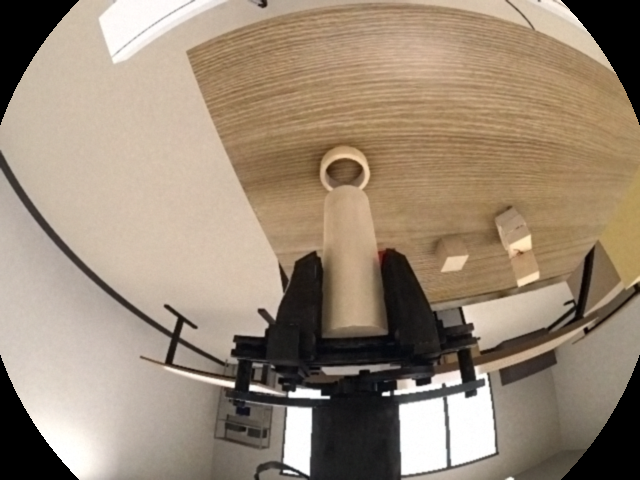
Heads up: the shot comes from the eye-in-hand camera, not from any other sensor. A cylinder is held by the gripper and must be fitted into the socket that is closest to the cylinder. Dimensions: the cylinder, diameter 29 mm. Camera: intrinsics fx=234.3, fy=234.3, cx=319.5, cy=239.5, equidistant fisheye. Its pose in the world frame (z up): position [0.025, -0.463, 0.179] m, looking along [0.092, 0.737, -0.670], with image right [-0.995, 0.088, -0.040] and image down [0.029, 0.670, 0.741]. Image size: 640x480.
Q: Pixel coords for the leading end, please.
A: (346, 203)

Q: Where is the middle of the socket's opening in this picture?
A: (344, 175)

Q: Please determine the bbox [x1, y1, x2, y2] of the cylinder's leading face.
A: [324, 184, 368, 219]

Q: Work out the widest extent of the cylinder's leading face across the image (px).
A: 44 px

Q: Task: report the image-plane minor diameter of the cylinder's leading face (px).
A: 34 px

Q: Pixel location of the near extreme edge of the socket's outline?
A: (343, 158)

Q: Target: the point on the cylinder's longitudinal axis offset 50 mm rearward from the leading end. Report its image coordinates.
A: (351, 263)

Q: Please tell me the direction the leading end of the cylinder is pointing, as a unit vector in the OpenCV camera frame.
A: [0.03, -0.73, 0.68]

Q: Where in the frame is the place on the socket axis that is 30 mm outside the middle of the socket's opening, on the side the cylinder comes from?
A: (346, 197)

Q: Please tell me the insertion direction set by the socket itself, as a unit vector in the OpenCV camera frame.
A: [0.04, -0.74, 0.67]

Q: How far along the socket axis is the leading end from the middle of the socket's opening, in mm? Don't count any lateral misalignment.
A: 43 mm

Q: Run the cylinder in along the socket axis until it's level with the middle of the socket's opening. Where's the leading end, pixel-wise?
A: (344, 170)

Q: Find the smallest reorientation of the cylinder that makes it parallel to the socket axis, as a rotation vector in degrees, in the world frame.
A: [-1, 1, 0]

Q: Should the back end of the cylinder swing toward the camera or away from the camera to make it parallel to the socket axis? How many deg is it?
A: away, 1 degree

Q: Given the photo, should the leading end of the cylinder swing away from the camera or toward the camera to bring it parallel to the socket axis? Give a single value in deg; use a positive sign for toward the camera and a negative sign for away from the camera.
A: 1

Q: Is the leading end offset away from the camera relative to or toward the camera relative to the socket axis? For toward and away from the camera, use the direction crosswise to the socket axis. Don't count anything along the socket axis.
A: toward

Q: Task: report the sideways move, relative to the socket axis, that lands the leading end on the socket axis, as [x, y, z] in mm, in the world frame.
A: [-0.7, 5.4, 0.0]

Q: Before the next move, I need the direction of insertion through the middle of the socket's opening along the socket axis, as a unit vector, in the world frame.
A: [0.00, 0.00, -1.00]

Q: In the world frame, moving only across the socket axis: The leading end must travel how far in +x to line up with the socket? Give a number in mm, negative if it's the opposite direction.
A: -1

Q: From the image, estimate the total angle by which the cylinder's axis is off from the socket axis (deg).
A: 1 degree
